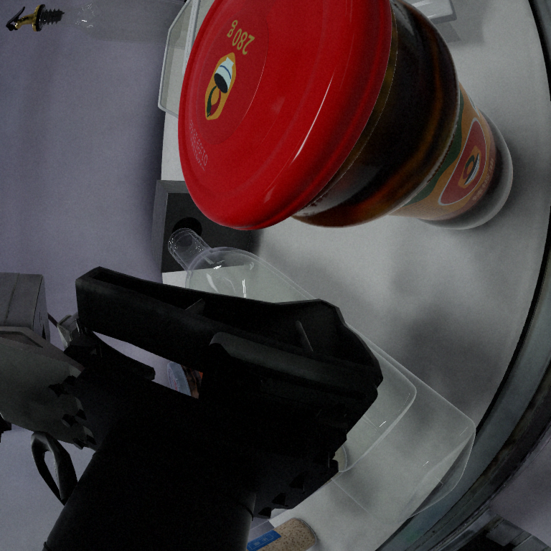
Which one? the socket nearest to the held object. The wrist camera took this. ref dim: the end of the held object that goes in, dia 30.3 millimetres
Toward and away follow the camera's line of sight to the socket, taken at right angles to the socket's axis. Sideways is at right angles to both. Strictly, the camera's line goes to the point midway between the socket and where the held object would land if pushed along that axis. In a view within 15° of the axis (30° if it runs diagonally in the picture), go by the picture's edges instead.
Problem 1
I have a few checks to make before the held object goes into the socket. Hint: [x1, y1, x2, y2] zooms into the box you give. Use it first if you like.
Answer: [150, 210, 260, 320]
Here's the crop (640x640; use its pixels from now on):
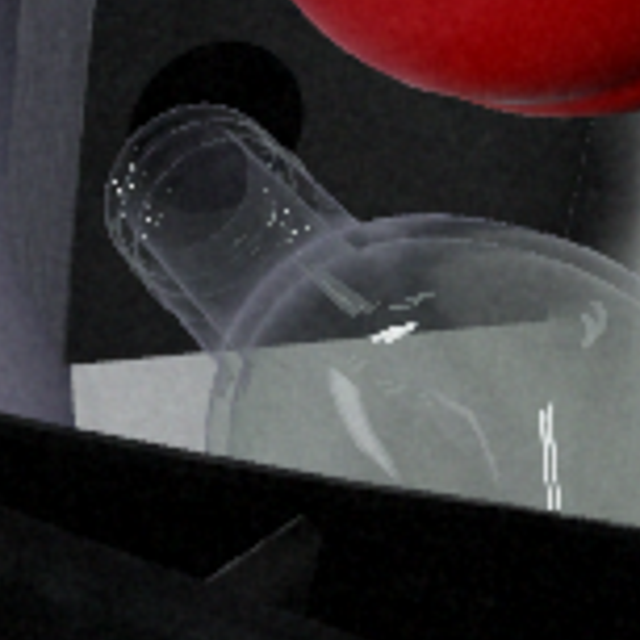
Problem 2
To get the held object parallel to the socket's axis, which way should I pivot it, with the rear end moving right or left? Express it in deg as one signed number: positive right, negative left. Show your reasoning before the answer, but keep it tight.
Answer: Leading end at [185, 185]
50 mm back along its center line: [330, 337]
If it were straight, that would be at [293, 343]
The difference has a component of 32.5 px right
At about 7.29 px/mm, that's 32.5 / 7.29 = 4.5 mm
Its rear end leans asin(4.5 / 50) = 5° that way, so its leading end points left
=> -5
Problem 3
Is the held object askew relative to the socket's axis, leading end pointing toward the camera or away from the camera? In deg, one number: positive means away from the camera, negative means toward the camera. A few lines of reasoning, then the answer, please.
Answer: If it were straight, the held object would be seen about 31° from end-on
It's seen about 35° from end-on
Its rear end leans 35 - 31 = 4° away from the camera, so its leading end points toward the camera
=> -4
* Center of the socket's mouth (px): [217, 128]
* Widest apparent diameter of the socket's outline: 187 px
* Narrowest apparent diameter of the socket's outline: 158 px
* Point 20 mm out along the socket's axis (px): [256, 179]
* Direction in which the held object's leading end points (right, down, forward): [-0.64, -0.50, 0.58]
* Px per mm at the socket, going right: 6.0
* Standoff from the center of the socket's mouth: 10.9 mm
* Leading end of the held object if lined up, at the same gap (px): [237, 155]
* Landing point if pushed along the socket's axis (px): [166, 157]
